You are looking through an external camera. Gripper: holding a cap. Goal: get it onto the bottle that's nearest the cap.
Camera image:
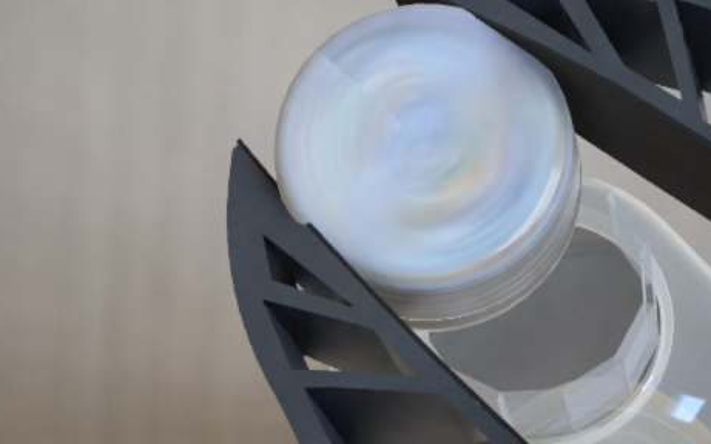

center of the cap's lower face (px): (430,186)
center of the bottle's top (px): (526,280)
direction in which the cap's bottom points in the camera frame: [0.08, 0.31, 0.95]
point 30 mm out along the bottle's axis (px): (505,203)
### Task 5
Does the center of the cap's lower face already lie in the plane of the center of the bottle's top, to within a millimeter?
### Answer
no
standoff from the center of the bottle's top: 10.7 mm
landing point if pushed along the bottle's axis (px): (439,214)
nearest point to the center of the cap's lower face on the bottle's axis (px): (519,254)
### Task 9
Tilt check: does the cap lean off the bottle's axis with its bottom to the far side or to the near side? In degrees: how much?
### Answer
far side, 6°
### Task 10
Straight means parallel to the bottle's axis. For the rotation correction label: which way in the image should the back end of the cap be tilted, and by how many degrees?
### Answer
Left, 3°
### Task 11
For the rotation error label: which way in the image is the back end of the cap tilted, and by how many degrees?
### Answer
Right, 3°
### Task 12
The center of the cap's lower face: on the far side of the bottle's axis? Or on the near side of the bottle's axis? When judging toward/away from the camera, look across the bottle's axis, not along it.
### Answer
far side
